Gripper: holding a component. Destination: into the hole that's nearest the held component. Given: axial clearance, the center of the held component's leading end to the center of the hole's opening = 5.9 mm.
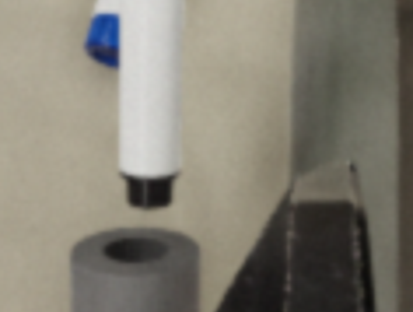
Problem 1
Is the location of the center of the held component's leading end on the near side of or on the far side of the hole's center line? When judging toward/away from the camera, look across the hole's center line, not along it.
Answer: Far side

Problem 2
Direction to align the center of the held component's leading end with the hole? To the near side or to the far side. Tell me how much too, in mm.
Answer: 4.6 mm to the near side

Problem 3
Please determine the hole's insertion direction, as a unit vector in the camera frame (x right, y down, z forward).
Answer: [-0.04, 0.97, 0.23]

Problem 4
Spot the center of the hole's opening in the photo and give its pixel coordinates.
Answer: (136, 249)

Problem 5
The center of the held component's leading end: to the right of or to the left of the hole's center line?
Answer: Right

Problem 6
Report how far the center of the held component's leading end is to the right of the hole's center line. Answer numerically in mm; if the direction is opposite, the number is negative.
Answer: 2.0

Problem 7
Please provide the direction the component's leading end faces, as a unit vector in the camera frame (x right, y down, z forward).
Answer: [-0.04, 0.97, 0.23]

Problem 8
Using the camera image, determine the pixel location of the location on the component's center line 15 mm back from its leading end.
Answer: (151, 106)

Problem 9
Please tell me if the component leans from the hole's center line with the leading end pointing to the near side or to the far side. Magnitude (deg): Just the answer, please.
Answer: 0°

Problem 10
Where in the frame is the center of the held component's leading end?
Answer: (150, 201)

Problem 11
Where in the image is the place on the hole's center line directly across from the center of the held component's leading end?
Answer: (136, 212)

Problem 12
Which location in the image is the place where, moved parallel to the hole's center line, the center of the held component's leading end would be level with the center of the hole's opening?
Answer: (149, 238)
